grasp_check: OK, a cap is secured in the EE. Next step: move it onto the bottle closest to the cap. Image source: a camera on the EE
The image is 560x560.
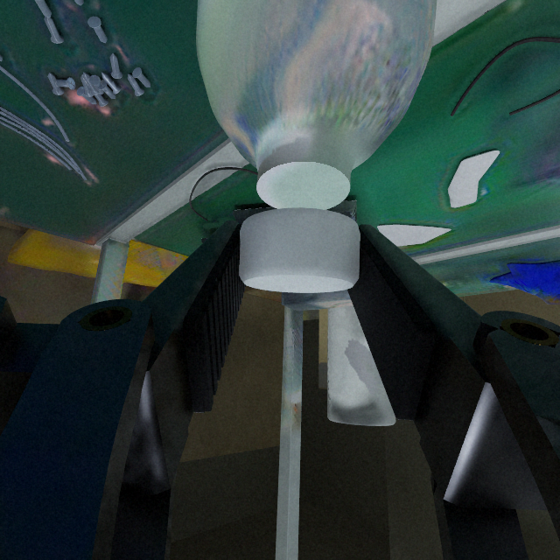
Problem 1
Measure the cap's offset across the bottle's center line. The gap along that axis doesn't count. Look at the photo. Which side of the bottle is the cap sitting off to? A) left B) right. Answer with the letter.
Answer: A

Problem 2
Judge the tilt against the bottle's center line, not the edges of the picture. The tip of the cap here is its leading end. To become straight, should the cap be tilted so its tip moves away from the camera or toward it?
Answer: It should be tilted so its tip moves away from the camera.

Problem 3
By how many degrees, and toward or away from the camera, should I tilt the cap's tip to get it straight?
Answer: 6 degrees, away from the camera.

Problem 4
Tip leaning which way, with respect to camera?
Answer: Toward the camera.

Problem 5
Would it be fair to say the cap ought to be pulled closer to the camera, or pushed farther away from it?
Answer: pushed

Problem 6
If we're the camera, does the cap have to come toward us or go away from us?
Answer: away from us
